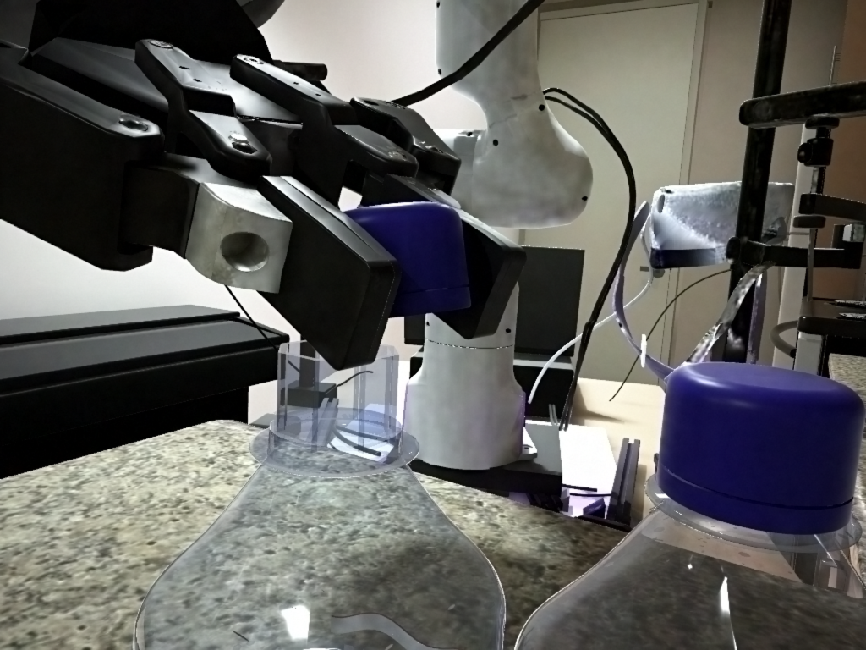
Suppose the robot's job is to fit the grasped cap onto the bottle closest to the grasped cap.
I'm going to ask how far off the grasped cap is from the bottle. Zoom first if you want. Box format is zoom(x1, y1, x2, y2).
zoom(220, 50, 570, 400)
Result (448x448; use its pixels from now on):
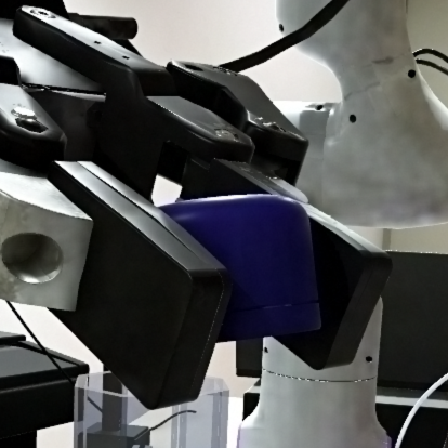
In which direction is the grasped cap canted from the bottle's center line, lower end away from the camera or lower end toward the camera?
toward
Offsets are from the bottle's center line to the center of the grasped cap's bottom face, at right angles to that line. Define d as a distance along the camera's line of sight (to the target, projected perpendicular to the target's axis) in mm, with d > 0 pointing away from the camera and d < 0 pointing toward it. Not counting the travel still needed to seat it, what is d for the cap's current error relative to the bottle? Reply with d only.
5.4
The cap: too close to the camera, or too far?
Too far
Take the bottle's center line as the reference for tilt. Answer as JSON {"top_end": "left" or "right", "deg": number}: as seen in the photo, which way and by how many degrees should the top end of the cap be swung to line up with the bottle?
{"top_end": "right", "deg": 9}
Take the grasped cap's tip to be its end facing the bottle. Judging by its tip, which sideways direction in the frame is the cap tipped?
Right
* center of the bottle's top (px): [152, 382]
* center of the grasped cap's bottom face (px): [228, 339]
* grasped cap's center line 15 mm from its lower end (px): [217, 243]
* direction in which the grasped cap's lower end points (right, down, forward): [0.12, 0.99, 0.04]
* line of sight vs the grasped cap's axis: 89 degrees
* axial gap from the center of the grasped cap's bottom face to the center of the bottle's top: 6.3 mm
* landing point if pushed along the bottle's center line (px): [226, 378]
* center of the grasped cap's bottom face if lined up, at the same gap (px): [154, 340]
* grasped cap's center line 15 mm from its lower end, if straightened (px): [233, 242]
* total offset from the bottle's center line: 12.5 mm
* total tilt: 11 degrees
